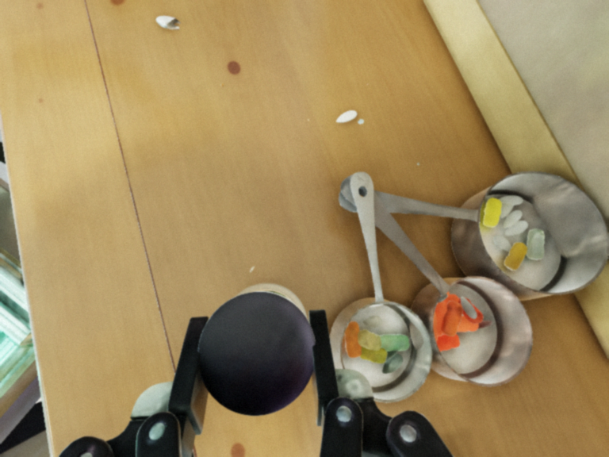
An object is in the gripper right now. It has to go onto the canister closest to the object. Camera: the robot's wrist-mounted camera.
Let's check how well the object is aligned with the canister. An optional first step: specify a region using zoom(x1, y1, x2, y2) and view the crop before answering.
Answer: zoom(130, 230, 350, 450)
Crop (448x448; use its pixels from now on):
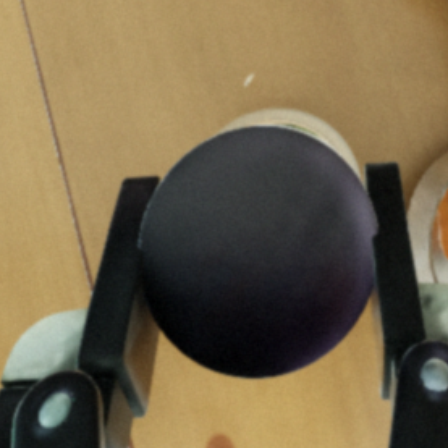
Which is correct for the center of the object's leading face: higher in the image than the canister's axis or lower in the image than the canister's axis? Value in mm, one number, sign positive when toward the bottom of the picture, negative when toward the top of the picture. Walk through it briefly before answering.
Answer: Leading end at [265, 236], canister at [274, 197]
Gap along the axis ≈ 13.9 mm
Pushed straight on, it lands at [268, 230]
Its miss has a component of 33.3 px toward the bottom of the picture
Scale that way ≈ 4.74 px/mm
Offset = 33.3 / 4.74 = 7.0 mm
Final answer: +7.0
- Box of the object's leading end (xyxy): [153, 124, 375, 356]
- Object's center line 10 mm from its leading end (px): [260, 246]
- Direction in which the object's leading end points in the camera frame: [-0.05, 0.18, 0.98]
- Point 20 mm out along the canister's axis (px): [270, 201]
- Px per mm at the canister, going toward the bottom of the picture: 4.7
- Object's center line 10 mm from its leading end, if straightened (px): [262, 242]
